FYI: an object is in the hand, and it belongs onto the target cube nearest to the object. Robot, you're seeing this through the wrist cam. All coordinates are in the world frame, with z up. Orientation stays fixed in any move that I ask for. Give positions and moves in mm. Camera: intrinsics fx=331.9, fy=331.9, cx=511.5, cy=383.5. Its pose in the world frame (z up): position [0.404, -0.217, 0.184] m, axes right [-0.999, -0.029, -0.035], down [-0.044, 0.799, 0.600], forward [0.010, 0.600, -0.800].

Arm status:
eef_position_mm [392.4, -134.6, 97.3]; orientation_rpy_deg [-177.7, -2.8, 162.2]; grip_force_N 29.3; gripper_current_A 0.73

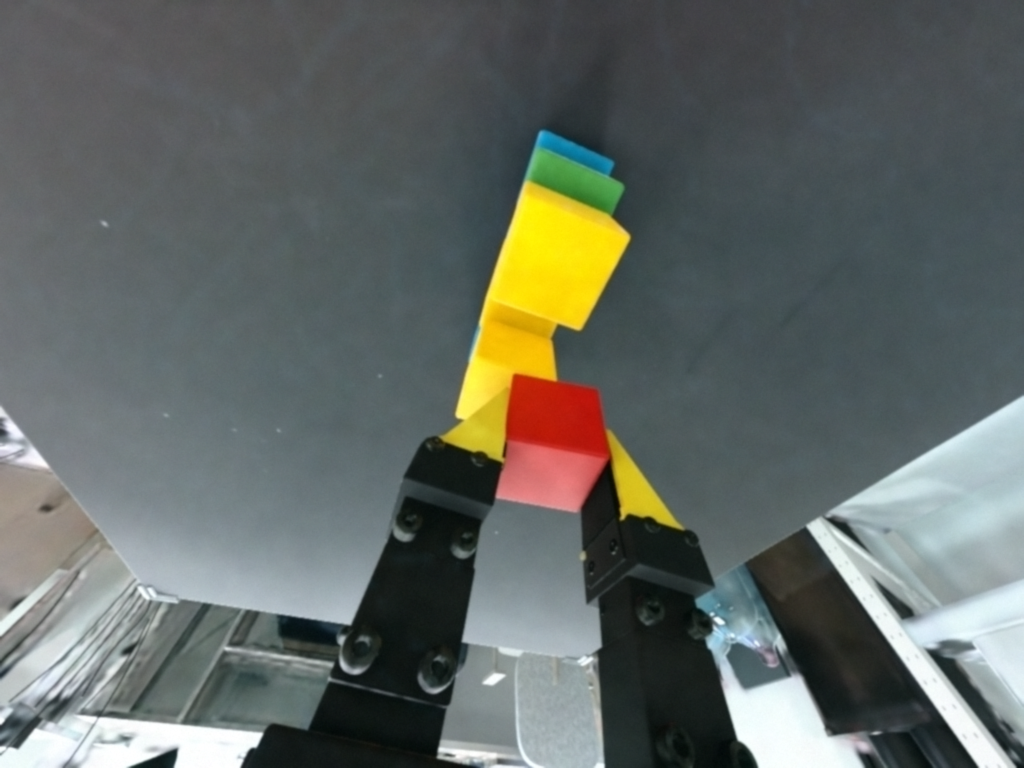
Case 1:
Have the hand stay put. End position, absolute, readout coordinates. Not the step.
[392.4, -134.6, 97.3]
